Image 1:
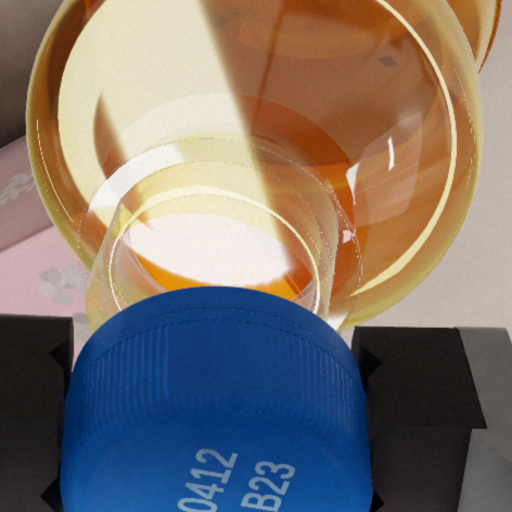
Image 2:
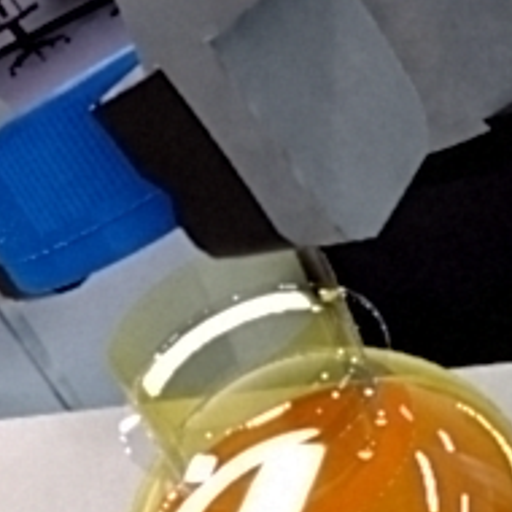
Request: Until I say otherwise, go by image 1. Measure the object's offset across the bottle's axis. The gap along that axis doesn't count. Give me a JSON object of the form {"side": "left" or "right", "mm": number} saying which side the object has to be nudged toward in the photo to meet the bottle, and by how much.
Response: {"side": "left", "mm": 2.9}

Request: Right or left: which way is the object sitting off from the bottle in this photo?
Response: right

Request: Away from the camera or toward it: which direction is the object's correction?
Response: Away from the camera.

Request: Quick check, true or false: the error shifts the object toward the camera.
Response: True

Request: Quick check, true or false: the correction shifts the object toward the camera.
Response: False

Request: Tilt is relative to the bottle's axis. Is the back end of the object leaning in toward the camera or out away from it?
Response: away

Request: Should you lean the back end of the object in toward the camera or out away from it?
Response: toward

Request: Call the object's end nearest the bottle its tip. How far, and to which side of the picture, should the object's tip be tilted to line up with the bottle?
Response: 9° to the right

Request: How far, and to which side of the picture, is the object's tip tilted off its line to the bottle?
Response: 9° to the left

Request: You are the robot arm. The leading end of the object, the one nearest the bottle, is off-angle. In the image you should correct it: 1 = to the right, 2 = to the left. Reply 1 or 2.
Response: 1
